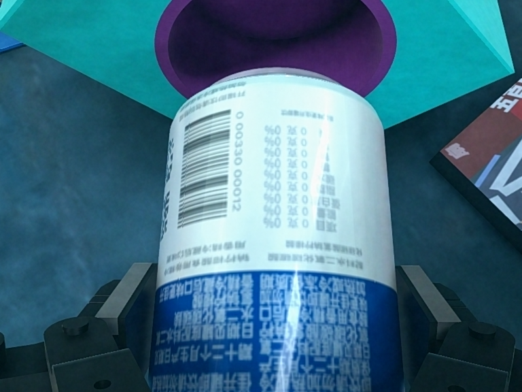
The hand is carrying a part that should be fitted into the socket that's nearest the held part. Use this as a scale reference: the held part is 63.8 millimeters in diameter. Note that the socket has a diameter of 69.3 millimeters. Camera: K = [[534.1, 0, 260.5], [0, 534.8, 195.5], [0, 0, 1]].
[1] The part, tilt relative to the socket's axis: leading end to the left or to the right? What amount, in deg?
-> 0 degrees

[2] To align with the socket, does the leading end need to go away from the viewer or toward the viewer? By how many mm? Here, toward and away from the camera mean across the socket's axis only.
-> 0 mm

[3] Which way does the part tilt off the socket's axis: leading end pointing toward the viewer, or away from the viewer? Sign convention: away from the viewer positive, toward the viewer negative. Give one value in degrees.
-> -4

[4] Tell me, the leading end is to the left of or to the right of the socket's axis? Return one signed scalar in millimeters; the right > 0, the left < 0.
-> 0
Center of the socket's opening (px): (274, 58)
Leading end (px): (276, 112)
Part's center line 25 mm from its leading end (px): (276, 187)
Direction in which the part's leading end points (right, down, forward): [0.01, -0.93, 0.37]
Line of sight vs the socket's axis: 50 degrees
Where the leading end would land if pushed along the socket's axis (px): (276, 58)
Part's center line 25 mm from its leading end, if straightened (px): (276, 184)
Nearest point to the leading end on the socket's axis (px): (274, 112)
